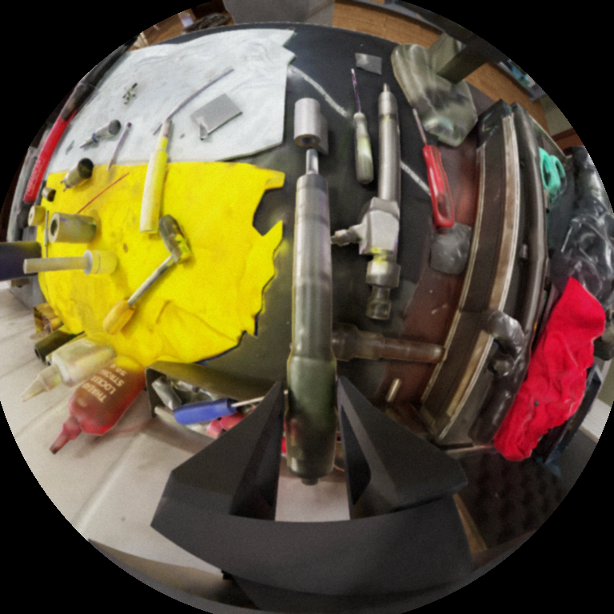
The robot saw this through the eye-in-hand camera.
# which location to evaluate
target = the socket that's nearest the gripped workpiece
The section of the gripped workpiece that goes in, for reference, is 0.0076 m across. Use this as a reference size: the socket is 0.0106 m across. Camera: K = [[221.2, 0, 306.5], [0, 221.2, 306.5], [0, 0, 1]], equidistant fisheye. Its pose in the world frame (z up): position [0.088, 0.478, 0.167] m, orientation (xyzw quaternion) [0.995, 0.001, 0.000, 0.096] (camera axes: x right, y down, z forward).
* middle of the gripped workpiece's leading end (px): (312, 151)
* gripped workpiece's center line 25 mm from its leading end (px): (312, 178)

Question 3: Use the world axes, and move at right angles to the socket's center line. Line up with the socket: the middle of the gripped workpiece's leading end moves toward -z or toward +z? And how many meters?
0.0072 m -z

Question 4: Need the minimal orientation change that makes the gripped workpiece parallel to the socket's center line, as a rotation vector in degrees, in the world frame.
[16, 0, 0]

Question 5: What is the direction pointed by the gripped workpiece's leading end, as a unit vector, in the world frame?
[0.00, 0.96, -0.27]
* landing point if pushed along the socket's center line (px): (311, 135)

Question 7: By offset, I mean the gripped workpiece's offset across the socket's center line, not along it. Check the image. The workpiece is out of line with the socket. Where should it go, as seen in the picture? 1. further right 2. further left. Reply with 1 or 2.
2
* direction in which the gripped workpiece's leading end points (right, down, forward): [0.00, -1.00, 0.08]
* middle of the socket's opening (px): (307, 140)

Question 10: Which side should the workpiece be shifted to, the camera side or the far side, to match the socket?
The far side, 7.2 mm.

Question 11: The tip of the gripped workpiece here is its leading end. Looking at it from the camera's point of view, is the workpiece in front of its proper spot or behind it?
front

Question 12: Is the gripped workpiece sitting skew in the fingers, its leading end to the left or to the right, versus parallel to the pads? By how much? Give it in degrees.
1° right
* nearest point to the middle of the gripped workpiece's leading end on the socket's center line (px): (307, 156)
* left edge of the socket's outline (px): (299, 140)

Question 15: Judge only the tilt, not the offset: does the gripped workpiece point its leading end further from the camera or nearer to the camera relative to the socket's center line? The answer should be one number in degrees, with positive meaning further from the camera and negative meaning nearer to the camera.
16

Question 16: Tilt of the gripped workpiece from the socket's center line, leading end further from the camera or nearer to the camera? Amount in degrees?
16° further
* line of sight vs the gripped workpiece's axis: 45°
